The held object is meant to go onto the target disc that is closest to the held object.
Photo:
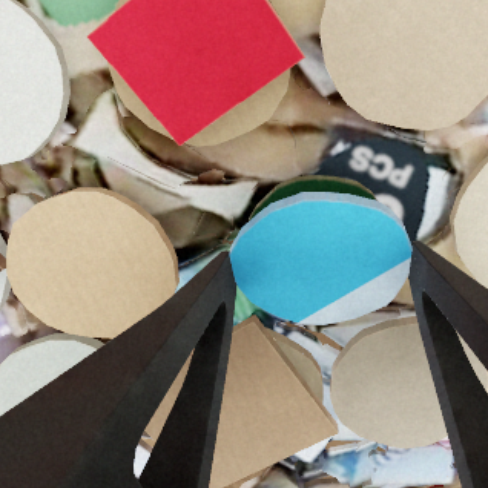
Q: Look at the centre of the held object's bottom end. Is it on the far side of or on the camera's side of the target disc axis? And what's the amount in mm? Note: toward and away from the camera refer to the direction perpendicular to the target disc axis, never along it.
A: camera's side, 1 mm
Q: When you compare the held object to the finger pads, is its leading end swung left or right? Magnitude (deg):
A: Hard to tell from this view: somewhere between 12 degrees left and 20 degrees right. I'd look again from closer, or from another side.
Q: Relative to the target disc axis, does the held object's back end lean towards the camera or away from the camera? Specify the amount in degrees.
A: away, 16 degrees
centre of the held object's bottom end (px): [321, 260]
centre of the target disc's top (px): [320, 250]
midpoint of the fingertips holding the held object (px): [321, 261]
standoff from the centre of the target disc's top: 8 mm
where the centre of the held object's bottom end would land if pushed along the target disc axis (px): [320, 248]
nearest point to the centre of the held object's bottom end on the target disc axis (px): [321, 262]
